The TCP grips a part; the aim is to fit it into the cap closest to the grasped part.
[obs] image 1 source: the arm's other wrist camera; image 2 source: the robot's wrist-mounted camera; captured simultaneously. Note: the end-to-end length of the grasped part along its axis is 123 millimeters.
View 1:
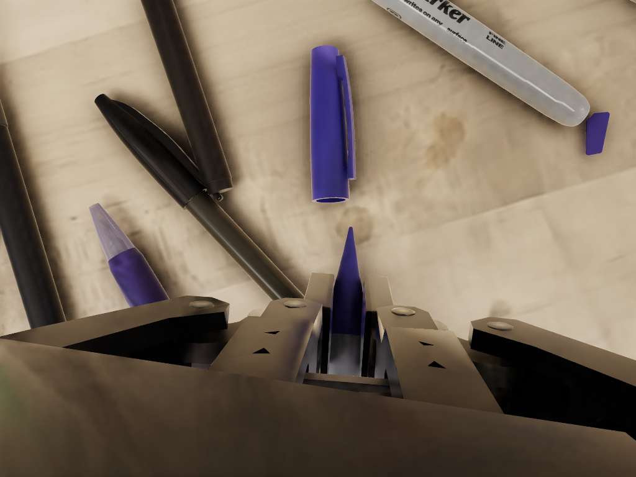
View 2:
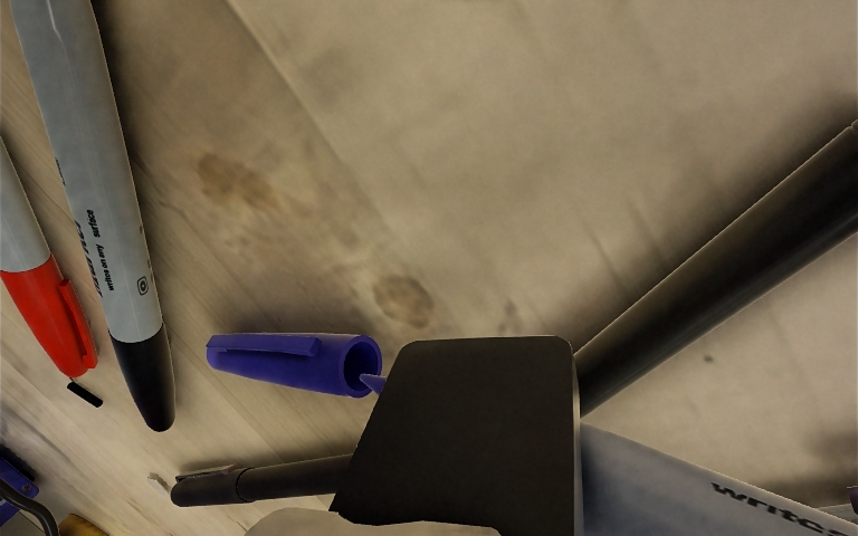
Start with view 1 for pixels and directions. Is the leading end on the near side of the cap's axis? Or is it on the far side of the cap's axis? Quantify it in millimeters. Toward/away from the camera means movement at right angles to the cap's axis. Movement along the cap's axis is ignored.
near side, 7.6 mm
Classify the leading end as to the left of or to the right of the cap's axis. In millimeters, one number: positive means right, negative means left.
5.7
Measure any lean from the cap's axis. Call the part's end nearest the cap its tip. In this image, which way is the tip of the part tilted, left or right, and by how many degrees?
Right, 5 degrees
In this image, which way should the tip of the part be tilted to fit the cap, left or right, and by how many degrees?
Left, 5 degrees
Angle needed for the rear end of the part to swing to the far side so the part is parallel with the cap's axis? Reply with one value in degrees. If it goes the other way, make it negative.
11
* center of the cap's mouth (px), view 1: [330, 200]
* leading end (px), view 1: [350, 226]
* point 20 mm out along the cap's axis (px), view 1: [333, 264]
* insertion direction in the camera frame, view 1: [-0.04, -1.00, 0.08]
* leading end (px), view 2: [361, 376]
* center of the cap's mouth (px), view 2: [361, 366]
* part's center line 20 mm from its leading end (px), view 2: [455, 419]
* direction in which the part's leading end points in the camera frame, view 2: [-0.73, -0.13, 0.67]
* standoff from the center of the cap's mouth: 9.3 mm
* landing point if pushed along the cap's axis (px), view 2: [322, 371]
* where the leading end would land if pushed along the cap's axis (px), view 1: [349, 195]
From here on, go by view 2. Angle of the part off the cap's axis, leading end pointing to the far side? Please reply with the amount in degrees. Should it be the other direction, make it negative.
4
